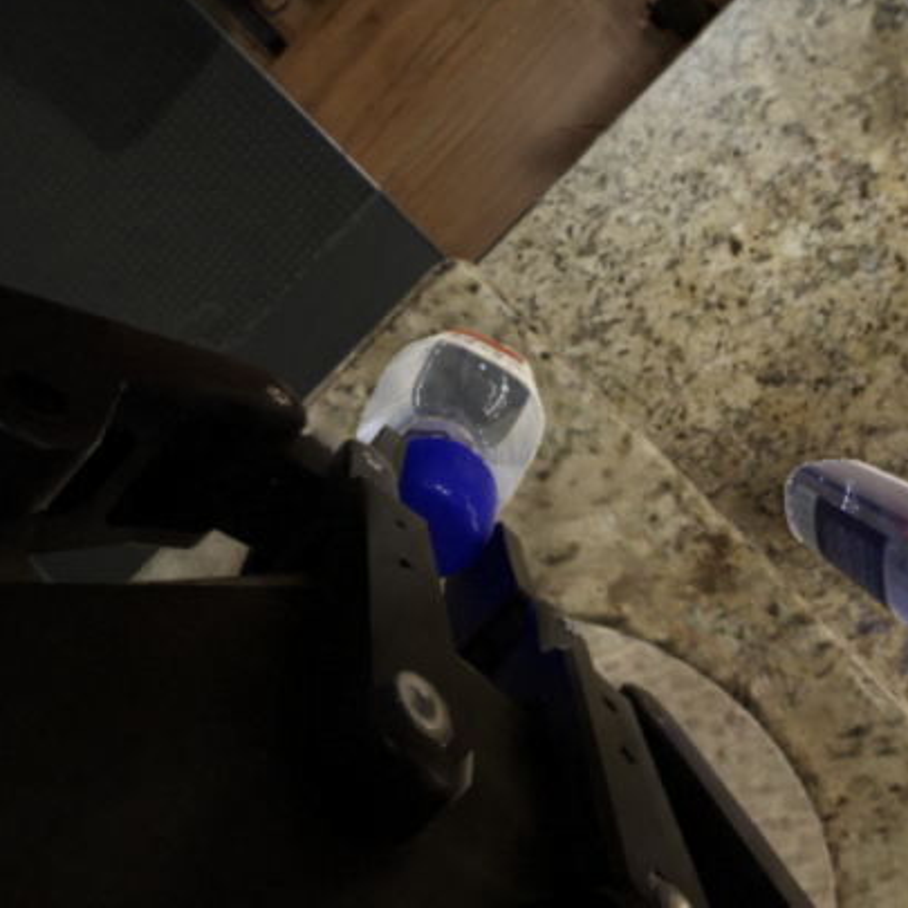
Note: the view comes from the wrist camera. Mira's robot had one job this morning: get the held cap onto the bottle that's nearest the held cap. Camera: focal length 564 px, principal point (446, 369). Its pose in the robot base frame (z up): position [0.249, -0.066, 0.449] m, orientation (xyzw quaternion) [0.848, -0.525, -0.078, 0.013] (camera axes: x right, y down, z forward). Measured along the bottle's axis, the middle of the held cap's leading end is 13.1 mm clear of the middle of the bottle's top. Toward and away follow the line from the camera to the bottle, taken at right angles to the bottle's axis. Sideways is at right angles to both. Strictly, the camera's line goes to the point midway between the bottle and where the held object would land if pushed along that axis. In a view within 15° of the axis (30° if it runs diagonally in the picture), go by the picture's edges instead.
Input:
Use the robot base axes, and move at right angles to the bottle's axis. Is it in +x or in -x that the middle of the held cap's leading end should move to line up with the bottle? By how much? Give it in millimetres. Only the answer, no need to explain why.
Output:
2.5 mm -x
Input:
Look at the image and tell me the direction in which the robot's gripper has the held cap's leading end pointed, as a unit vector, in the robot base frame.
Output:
[0.27, 0.02, -0.96]
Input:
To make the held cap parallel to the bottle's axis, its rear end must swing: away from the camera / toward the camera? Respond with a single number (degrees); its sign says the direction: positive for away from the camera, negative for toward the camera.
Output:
-15.8
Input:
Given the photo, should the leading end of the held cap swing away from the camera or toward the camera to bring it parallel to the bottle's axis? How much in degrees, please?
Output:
15.8° away
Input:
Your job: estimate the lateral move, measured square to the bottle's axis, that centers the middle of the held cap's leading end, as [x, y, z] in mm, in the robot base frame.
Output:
[-2.5, 4.8, 0.0]
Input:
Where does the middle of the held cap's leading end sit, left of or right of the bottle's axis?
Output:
Right
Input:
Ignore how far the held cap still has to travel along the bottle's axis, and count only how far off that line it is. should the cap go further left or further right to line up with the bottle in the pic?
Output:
further left
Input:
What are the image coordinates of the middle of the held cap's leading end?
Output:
(439, 486)
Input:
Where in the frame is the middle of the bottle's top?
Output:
(426, 472)
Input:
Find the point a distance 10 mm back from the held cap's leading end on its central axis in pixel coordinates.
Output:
(430, 508)
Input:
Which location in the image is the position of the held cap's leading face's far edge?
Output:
(418, 529)
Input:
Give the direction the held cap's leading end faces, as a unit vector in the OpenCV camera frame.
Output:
[0.21, -0.35, 0.91]
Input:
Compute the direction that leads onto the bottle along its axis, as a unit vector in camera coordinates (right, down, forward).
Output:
[0.12, -0.10, 0.99]
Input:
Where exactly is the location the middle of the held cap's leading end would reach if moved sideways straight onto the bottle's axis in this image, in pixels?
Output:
(419, 486)
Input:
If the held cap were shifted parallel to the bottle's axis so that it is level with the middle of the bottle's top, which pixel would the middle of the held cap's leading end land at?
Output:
(445, 472)
